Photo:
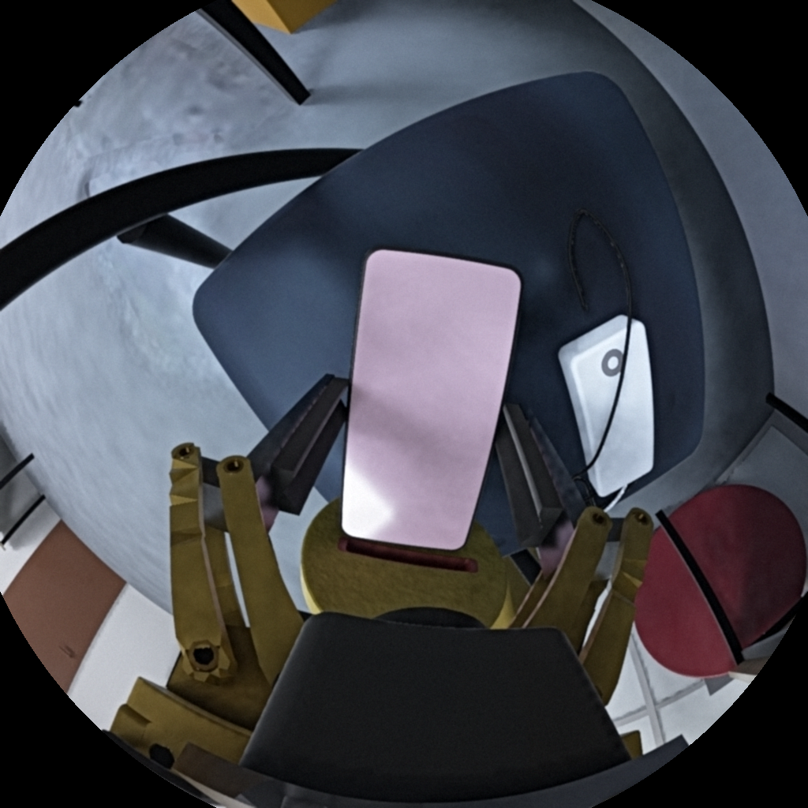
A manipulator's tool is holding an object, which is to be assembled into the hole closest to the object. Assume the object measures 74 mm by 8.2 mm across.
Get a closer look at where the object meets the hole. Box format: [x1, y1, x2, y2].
[290, 210, 740, 660]
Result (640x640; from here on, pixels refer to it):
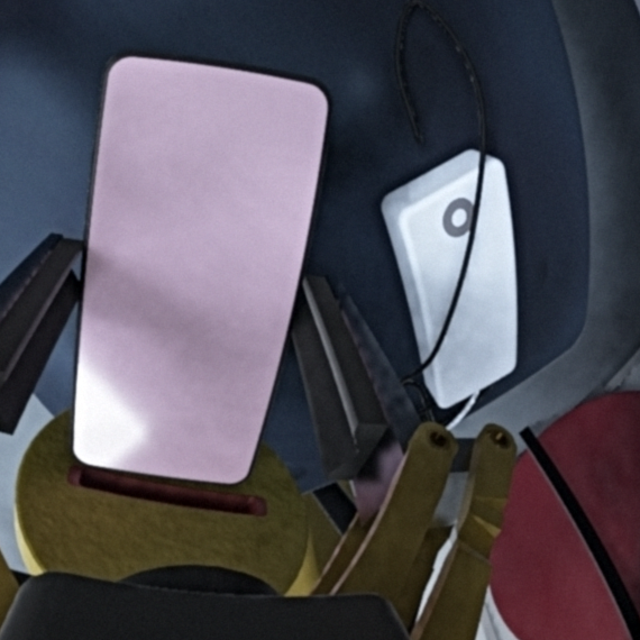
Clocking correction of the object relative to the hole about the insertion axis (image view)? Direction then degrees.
CCW 3 deg
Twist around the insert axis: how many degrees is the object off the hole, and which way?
3°, clockwise
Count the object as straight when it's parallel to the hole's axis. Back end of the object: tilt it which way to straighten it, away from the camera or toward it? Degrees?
Toward the camera, 9°
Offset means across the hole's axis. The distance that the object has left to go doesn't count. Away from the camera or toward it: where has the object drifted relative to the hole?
Away from it
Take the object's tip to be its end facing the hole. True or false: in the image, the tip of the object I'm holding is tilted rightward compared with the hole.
True
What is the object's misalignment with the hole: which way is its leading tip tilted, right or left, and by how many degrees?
Right, 10 degrees
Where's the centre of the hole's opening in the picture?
(171, 494)
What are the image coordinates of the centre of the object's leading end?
(159, 473)
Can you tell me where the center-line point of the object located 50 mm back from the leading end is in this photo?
(177, 368)
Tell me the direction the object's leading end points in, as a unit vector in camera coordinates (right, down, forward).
[-0.13, 0.96, 0.26]
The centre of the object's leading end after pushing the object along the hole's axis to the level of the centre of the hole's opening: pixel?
(156, 479)
